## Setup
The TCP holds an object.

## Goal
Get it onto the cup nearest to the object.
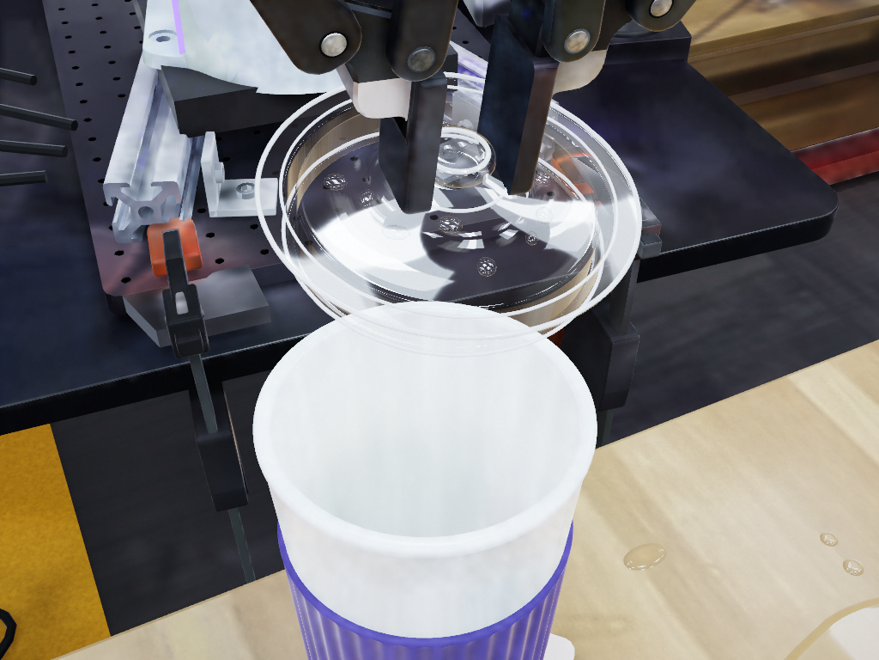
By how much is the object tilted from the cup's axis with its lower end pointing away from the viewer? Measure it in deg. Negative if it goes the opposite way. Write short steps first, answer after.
If it were straight, the object would be seen about 54° from end-on
It's seen about 46° from end-on
Its upper end leans 54 - 46 = 8° toward the viewer, so its lower end points away from the viewer
So: 8
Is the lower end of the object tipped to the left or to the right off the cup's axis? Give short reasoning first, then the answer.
Lower end at (444, 232)
20 mm back along its center line: (453, 172)
If it were straight, that would be at (445, 165)
The difference has a component of 7.9 px to the right
At about 4.15 px/mm, that's 7.9 / 4.15 = 1.9 mm
Its upper end leans asin(1.9 / 20) = 5° that way, so its lower end points to the left
So: left
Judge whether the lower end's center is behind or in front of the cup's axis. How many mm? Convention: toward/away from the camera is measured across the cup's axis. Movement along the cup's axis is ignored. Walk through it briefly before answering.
Lower end at (444, 232), cup at (425, 409)
Gap along the axis ≈ 38.8 mm
Pushed straight on, it lands at (443, 345)
Its miss has a component of 64.4 px away from the viewer
Scale that way ≈ 2.58 px/mm
Offset = 64.4 / 2.58 = 25.0 mm
So: 25.0 mm behind
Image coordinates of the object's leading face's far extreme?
(446, 130)
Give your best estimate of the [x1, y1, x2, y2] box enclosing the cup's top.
[252, 299, 597, 550]
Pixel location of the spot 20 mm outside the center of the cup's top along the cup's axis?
(425, 353)
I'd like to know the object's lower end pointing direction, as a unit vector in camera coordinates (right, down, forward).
[-0.10, 0.65, 0.76]
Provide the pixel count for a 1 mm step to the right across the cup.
3.8
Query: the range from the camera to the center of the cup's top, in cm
26.9 cm
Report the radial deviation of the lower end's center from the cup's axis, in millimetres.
25.4
